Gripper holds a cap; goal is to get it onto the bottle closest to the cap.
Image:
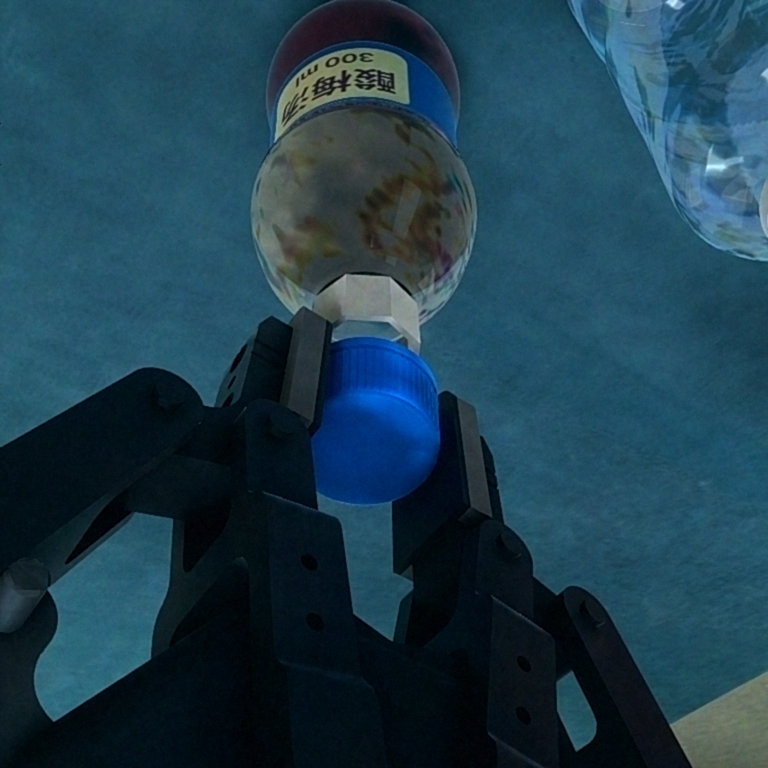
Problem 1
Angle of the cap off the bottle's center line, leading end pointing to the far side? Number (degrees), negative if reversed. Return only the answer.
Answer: 6

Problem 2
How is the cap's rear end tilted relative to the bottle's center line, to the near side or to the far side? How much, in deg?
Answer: Near side, 6 degrees

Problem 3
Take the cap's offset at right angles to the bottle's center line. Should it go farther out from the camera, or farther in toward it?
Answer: Farther in toward the camera, 1.6 mm.

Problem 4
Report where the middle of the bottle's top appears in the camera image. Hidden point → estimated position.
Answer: (364, 358)

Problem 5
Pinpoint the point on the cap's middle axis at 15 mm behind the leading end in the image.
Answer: (363, 442)

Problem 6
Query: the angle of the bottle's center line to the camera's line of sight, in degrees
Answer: 40 degrees

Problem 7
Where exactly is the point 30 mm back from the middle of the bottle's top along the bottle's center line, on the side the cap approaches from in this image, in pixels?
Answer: (365, 458)

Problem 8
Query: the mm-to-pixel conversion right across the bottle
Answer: 4.6

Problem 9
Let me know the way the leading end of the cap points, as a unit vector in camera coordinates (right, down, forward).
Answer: [-0.01, -0.58, 0.82]

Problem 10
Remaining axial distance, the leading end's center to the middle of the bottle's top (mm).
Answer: 11.0 mm

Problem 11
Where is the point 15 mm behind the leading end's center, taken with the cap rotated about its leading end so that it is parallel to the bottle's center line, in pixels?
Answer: (365, 449)

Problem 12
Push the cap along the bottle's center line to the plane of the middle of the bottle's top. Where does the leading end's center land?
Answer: (364, 363)
